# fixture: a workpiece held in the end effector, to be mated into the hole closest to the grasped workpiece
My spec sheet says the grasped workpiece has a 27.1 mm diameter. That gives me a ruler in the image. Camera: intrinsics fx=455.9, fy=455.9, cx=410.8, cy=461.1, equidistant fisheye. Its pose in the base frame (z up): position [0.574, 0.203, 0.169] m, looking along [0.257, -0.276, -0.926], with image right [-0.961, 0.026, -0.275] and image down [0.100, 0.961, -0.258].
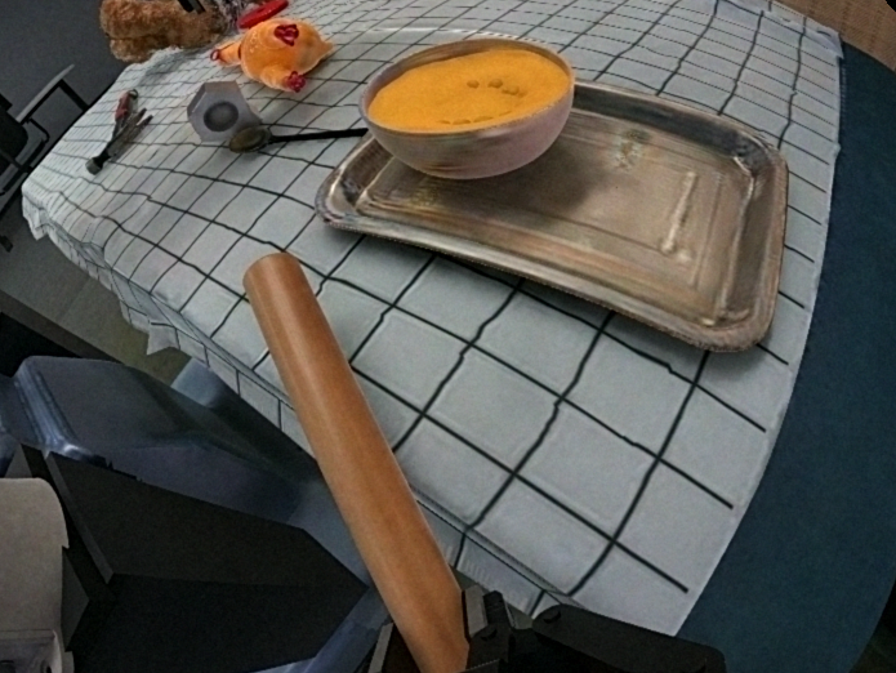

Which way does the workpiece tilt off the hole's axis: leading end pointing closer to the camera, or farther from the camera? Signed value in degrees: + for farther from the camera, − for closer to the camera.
-12
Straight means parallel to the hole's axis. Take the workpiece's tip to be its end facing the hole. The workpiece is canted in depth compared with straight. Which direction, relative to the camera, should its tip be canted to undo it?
Away from the camera
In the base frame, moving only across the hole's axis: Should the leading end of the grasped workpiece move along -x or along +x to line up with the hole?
+x
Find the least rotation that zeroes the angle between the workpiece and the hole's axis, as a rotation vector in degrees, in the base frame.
[11, 5, 0]
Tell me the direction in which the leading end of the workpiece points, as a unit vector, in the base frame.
[0.38, -0.90, 0.21]
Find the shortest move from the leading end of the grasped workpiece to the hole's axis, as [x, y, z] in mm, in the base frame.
[3.1, 1.3, -9.5]
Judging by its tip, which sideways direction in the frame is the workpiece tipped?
Left
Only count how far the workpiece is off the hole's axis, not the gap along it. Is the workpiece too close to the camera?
Yes.
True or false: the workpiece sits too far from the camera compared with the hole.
False
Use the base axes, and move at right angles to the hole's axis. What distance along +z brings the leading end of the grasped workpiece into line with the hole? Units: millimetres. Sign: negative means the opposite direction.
-9.5
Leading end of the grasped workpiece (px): (270, 272)
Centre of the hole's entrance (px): (220, 116)
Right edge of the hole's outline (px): (238, 110)
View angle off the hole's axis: 20 deg
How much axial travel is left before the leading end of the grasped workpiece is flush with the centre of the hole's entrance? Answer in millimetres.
Unclear at this size: roughly 234 to 279 mm. A closer look would help.
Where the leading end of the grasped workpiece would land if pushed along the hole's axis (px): (218, 106)
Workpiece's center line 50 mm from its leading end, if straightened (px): (297, 351)
